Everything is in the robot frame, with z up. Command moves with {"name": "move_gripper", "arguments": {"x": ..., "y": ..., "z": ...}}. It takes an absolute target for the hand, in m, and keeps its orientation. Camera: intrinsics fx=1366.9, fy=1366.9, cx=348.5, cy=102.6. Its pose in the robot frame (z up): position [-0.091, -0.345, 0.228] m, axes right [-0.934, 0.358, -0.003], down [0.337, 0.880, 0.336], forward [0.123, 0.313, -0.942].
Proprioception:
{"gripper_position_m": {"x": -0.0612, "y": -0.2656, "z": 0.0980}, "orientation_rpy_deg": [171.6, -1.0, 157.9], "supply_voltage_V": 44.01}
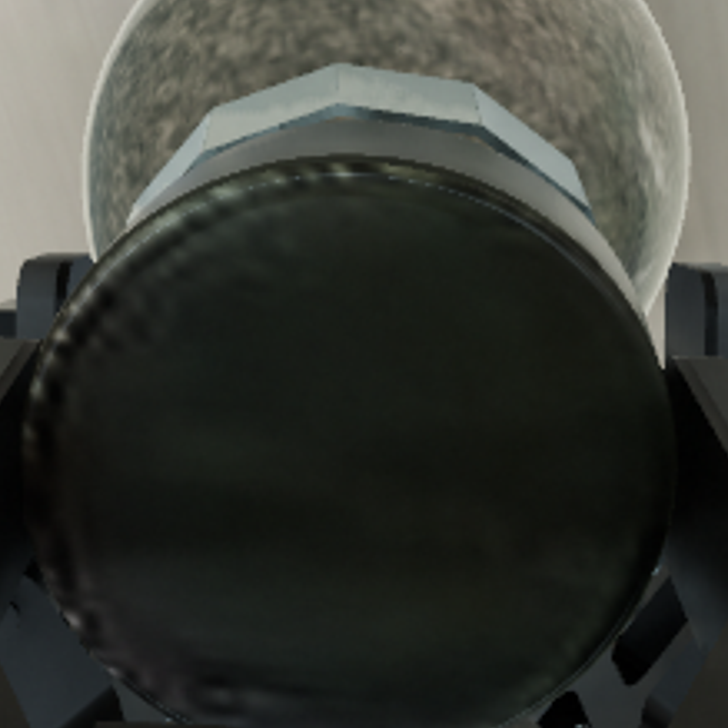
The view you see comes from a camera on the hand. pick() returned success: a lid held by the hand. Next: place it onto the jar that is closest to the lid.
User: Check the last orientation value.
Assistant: [171.6, -1.0, 157.9]
